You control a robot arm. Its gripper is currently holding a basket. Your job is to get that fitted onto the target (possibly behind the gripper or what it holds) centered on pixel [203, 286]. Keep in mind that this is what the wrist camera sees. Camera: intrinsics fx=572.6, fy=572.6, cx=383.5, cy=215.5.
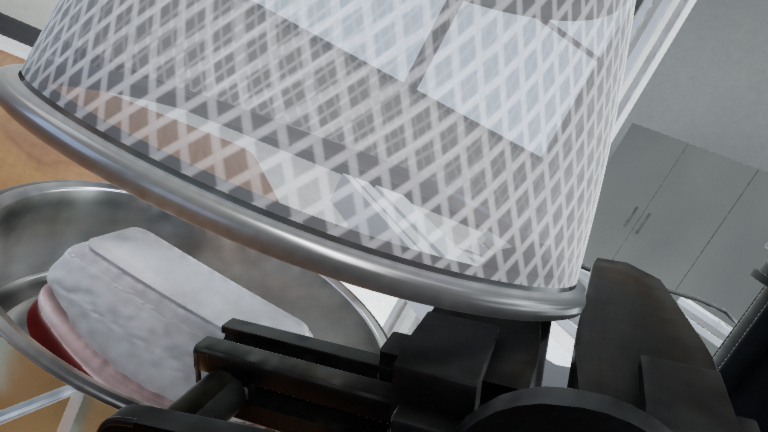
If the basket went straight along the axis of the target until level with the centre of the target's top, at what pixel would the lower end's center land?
[252, 319]
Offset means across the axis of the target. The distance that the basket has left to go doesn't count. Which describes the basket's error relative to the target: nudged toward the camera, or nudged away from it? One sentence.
It's nudged toward the camera.
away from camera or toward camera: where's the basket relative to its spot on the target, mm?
toward camera, 5 mm
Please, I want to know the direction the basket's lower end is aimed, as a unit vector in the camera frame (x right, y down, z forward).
[-0.37, 0.91, 0.17]
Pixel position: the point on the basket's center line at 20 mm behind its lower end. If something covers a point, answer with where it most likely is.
[353, 95]
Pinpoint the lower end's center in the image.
[318, 189]
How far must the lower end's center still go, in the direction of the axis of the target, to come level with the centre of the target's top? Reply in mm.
32 mm
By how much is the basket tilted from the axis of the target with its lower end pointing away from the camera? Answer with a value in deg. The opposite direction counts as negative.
-4
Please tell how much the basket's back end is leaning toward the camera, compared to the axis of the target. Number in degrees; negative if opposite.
-4
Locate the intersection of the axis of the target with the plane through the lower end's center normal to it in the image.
[265, 157]
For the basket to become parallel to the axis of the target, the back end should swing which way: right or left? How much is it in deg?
6 degrees right
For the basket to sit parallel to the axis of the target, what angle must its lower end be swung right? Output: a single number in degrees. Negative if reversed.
-6
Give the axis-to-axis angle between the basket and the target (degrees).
7
